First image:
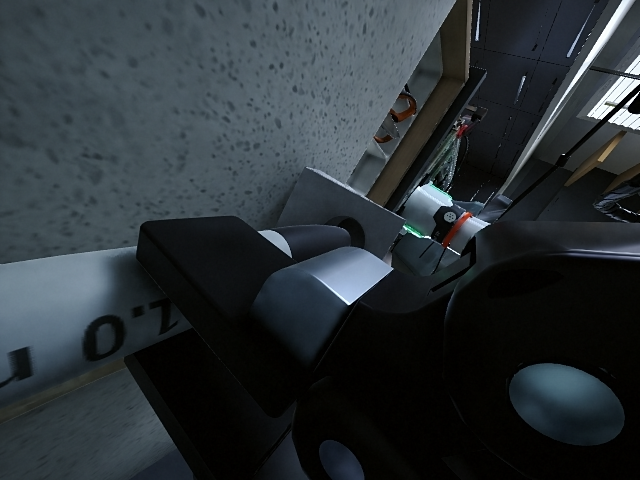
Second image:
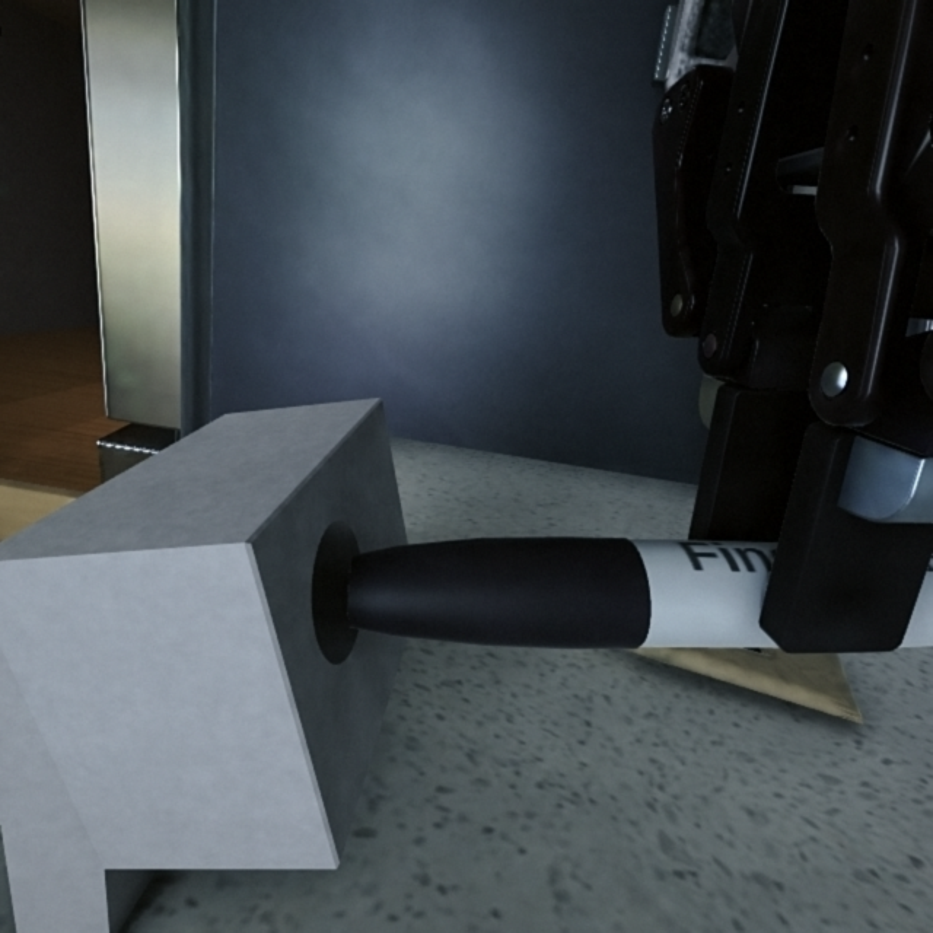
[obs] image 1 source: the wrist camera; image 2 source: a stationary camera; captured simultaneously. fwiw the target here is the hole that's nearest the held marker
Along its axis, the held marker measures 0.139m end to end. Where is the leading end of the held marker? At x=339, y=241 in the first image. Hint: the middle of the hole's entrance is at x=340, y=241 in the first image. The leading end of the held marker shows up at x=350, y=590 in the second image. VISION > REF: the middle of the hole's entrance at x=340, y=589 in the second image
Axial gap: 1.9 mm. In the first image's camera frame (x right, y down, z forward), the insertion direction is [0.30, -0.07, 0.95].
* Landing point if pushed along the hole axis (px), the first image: x=340, y=240
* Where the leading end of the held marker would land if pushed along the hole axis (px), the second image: x=339, y=591

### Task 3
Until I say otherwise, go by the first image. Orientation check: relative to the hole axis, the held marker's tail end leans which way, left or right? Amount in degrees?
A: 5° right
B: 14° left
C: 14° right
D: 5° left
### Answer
B

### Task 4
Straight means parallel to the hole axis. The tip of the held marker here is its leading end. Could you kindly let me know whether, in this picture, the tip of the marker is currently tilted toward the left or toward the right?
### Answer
The tip is tilted toward the right.
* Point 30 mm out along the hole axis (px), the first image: x=323, y=247
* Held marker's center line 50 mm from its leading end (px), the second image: x=621, y=591
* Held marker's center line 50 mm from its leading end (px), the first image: x=272, y=260

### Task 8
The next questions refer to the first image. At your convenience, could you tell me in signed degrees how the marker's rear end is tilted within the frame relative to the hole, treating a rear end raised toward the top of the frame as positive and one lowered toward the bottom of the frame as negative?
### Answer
-4°
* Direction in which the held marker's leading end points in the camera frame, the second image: [-0.99, -0.02, -0.10]
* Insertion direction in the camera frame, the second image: [-0.99, 0.09, 0.13]
